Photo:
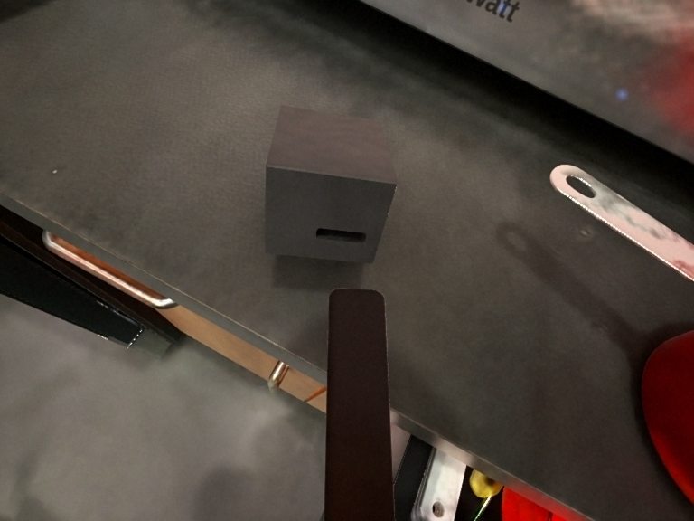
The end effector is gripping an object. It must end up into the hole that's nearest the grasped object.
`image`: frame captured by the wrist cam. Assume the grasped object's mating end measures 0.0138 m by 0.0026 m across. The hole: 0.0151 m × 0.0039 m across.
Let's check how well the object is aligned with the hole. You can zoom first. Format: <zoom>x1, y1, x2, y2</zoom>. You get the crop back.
<zoom>220, 160, 550, 490</zoom>
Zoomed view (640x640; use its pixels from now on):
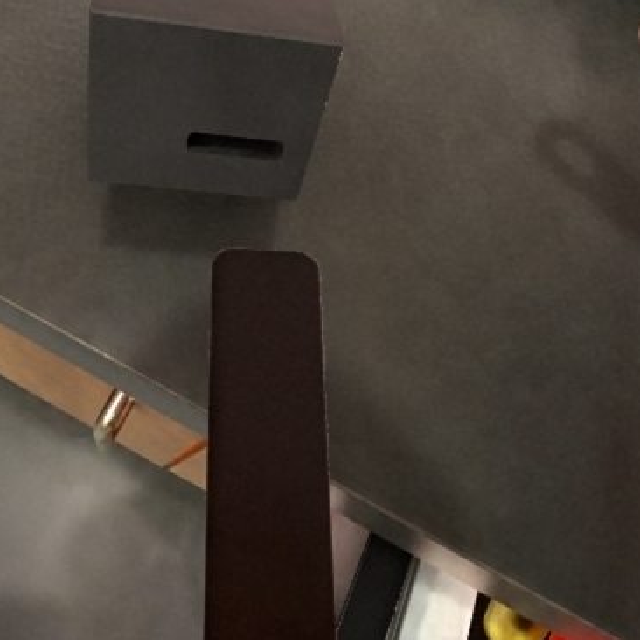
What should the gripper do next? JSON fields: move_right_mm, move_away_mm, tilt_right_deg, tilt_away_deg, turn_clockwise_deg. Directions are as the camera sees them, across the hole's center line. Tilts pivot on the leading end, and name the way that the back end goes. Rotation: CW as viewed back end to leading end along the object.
{"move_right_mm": -3.1, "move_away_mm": 0.8, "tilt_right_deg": 3, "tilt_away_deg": 1, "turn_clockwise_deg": 6}
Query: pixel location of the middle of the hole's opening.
[235, 146]
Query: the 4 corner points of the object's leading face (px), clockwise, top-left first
[216, 243], [315, 249], [313, 262], [215, 257]
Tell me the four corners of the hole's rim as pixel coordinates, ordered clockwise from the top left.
[188, 131], [285, 141], [280, 161], [185, 151]
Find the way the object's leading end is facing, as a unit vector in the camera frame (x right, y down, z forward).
[0.01, -0.67, 0.74]
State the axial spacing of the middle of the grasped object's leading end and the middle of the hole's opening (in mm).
23.3 mm
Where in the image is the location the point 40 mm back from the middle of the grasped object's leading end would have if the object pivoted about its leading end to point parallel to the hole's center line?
[297, 600]
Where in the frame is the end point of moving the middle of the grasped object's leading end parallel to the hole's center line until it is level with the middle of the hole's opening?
[255, 140]
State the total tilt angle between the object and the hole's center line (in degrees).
3°
